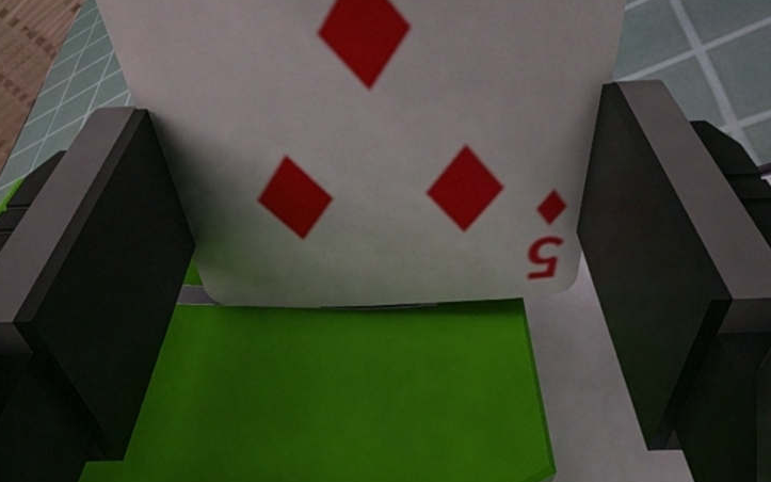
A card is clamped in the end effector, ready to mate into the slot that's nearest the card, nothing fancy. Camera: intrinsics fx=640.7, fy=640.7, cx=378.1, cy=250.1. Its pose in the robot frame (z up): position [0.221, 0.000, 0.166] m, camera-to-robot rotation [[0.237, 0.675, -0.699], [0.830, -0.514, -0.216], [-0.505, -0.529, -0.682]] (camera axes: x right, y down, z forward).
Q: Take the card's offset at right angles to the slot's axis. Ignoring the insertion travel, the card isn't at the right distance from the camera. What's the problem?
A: It's too close to the camera.
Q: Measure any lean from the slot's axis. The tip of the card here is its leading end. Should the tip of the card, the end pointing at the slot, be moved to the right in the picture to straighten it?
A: No
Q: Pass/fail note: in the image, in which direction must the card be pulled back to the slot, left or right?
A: Left
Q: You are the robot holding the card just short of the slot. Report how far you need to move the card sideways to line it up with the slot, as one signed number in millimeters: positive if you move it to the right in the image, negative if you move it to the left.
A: -22.9 mm
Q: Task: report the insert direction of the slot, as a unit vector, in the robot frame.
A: [0.00, -0.58, -0.82]
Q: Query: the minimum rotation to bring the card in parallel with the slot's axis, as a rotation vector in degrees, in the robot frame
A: [-7, 2, -2]
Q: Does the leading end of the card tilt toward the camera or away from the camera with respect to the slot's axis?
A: toward
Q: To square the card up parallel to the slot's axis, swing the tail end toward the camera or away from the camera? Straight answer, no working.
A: toward
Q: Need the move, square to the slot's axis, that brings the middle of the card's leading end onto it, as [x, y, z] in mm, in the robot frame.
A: [-8.1, -17.9, 12.6]
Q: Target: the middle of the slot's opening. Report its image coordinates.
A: [238, 297]
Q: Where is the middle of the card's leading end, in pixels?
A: [388, 301]
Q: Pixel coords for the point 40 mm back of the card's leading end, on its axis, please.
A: [365, 50]
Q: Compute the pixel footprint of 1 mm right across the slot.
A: 6.5
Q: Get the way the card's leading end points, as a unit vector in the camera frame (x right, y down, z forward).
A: [0.07, 0.74, 0.67]
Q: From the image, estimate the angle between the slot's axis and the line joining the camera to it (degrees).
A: 43.1°
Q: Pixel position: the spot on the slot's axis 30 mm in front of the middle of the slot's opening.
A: [218, 133]
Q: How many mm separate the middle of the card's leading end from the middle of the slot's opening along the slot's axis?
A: 3.4 mm
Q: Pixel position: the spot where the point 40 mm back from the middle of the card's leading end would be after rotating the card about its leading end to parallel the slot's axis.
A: [416, 53]
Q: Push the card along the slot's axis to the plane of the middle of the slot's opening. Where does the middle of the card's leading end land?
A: [386, 316]
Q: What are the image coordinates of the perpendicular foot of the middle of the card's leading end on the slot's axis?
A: [236, 281]
